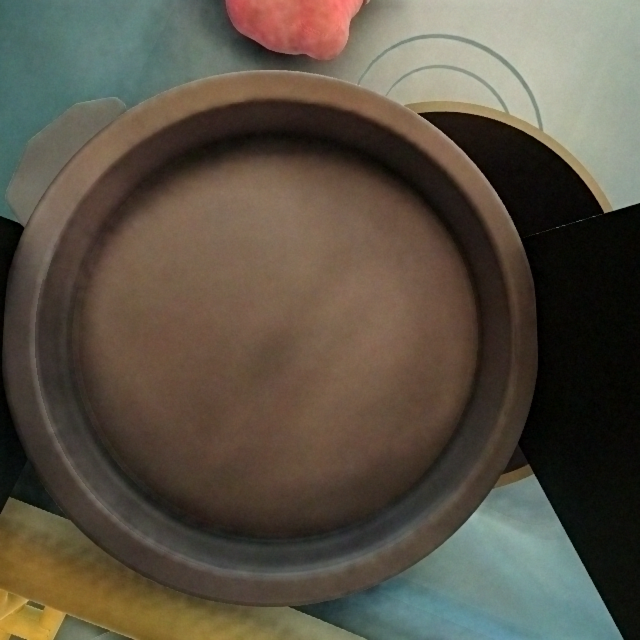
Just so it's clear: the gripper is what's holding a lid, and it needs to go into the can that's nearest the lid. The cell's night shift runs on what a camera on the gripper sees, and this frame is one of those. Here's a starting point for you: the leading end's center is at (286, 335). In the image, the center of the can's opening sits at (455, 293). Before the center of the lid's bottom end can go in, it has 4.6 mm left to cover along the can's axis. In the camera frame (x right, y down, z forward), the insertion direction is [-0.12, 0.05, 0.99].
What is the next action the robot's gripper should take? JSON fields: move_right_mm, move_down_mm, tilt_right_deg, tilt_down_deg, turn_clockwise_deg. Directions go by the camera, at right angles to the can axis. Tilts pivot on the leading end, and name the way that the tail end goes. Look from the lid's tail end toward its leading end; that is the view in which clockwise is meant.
{"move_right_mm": 26.9, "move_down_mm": -6.9, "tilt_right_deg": -1, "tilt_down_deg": -2, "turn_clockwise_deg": 0}
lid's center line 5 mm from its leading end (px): (289, 336)
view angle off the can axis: 24°
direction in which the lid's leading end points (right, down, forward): [-0.14, 0.01, 0.99]
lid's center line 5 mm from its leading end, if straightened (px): (288, 335)
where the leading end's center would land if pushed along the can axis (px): (285, 336)
